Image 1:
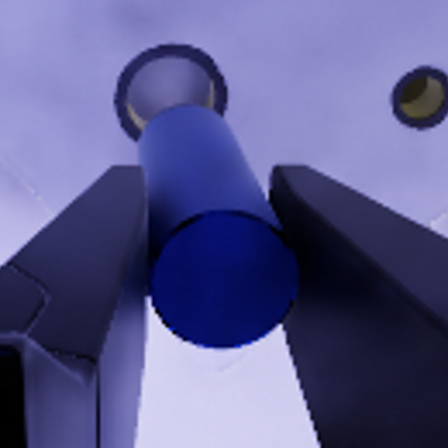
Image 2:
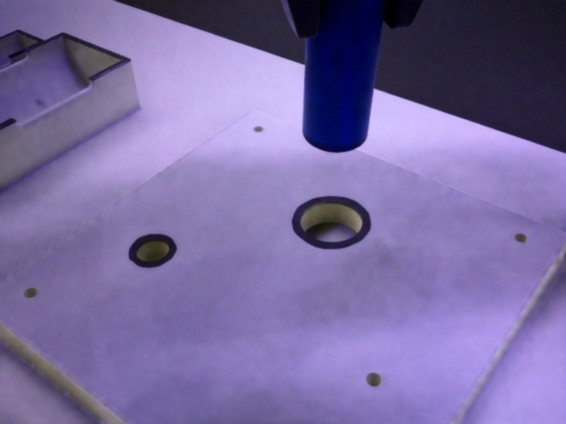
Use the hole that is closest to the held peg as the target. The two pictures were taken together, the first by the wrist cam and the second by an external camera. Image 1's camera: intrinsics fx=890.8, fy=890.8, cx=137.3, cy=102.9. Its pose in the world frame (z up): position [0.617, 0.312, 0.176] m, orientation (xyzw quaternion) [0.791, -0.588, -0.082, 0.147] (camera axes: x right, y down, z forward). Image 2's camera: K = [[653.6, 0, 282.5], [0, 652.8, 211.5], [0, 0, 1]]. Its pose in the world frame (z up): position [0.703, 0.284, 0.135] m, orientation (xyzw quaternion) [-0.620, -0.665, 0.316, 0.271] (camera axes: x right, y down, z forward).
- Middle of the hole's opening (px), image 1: [171, 99]
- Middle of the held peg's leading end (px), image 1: [186, 151]
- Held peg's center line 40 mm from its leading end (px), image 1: [213, 247]
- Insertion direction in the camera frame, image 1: [-0.04, -0.33, 0.94]
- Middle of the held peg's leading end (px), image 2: [334, 132]
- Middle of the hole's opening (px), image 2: [331, 220]
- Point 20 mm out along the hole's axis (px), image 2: [332, 162]
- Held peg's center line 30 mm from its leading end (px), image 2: [344, 22]
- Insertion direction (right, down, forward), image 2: [0.03, 0.76, 0.65]
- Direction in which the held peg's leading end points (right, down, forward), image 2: [-0.01, 0.69, 0.73]
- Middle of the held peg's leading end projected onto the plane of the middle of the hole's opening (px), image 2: [332, 224]
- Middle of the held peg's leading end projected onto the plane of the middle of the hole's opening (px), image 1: [171, 91]
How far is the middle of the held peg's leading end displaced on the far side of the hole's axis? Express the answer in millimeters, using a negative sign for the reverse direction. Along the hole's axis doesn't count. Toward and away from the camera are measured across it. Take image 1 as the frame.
-2
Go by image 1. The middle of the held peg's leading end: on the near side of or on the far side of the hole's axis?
Near side
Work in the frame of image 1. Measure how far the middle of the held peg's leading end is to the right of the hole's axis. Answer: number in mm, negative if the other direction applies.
0
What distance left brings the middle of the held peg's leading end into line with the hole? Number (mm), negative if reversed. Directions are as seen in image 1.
0
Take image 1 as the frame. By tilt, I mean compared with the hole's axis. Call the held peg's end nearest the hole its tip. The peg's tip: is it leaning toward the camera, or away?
away
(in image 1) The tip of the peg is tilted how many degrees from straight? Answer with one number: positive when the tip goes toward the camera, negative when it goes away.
-6°
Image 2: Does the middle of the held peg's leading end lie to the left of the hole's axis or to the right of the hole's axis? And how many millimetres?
0 mm
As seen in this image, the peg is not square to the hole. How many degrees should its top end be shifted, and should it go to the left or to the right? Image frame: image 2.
3 degrees, to the left
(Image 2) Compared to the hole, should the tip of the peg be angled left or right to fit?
Right.
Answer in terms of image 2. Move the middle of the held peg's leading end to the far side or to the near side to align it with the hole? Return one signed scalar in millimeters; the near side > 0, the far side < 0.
-2
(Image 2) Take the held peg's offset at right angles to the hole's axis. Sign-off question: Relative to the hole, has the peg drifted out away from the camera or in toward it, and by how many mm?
In toward the camera, 2 mm
